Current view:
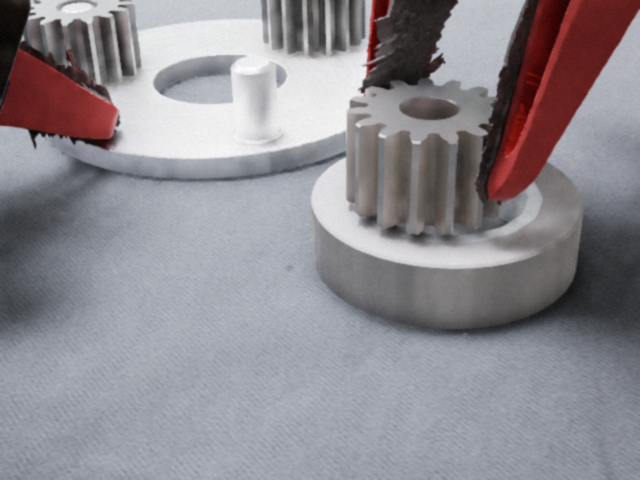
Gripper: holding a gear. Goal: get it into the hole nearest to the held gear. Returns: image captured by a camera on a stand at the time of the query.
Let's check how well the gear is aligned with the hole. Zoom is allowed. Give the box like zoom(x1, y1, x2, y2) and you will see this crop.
zoom(250, 0, 610, 360)
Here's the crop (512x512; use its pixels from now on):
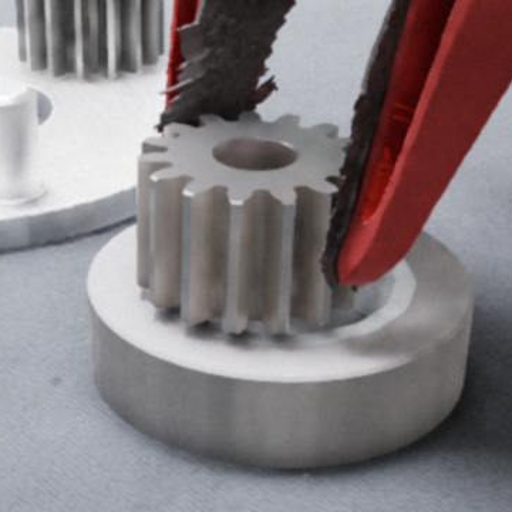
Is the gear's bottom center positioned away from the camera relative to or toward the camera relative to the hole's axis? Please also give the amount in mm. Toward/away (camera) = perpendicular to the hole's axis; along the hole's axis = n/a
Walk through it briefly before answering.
Bottom at [249, 279], hole at [278, 275]
Gap along the axis ≈ 1.8 mm
Pushed straight in, it lands at [249, 288]
Its miss has a component of 13.1 px toward the camera
Scale that way ≈ 2.52 px/mm
Offset = 13.1 / 2.52 = 5.2 mm
Final answer: Toward, 5.2 mm
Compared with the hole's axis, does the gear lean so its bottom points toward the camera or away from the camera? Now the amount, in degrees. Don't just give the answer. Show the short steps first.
Bottom at [249, 279]
20 mm back along its center line: [254, 182]
If it were straight, that would be at [252, 182]
The difference has a component of 0.7 px away from the camera
At about 2.32 px/mm, that's 0.7 / 2.32 = 0.3 mm
Its top leans asin(0.3 / 20) = 1° that way, so its bottom points toward the camera
Final answer: Toward, 1°
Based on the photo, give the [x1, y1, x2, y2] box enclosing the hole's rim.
[163, 225, 395, 334]
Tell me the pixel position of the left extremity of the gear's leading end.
[137, 274]
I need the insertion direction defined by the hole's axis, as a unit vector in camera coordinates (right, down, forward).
[0.03, 0.86, 0.52]
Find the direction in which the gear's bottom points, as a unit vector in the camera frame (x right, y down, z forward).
[0.01, 0.86, 0.51]
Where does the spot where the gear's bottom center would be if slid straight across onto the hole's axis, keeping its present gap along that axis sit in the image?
[278, 267]
